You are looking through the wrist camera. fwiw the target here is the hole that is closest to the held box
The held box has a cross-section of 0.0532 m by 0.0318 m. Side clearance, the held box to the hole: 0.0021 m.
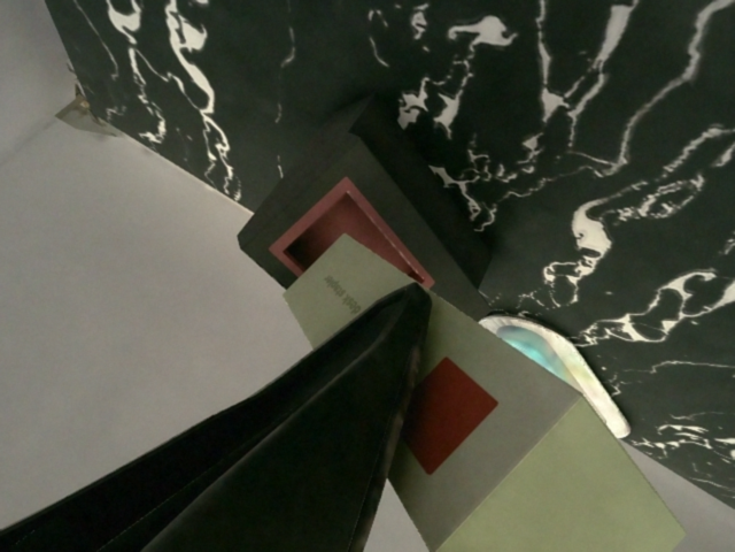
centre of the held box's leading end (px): (358, 308)
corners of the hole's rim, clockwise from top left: (281, 251), (348, 190), (425, 280), (367, 333)
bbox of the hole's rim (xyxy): [281, 190, 425, 333]
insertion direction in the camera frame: [-0.33, -0.38, 0.86]
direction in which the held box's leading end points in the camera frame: [-0.36, -0.30, 0.89]
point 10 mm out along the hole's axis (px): (366, 276)
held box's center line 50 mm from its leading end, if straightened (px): (412, 385)
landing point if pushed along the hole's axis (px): (342, 284)
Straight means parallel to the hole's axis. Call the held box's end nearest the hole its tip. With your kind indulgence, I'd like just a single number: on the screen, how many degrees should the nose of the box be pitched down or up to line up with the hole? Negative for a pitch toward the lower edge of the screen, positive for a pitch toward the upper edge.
+5°
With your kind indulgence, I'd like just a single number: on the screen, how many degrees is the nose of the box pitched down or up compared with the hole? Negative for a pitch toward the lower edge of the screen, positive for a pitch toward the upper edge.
-5°
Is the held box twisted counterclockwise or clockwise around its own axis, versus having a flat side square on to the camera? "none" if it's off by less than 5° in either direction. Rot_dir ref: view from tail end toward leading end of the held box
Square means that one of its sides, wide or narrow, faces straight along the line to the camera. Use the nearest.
none
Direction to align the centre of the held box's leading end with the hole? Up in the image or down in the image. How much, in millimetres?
up, 6.9 mm
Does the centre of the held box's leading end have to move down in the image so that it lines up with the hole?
no
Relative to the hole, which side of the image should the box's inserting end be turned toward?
Right
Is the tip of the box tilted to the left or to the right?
The tip is tilted to the left.
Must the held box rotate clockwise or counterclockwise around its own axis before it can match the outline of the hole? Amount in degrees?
0°
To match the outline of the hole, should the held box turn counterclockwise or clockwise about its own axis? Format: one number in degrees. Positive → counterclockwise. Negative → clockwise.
0
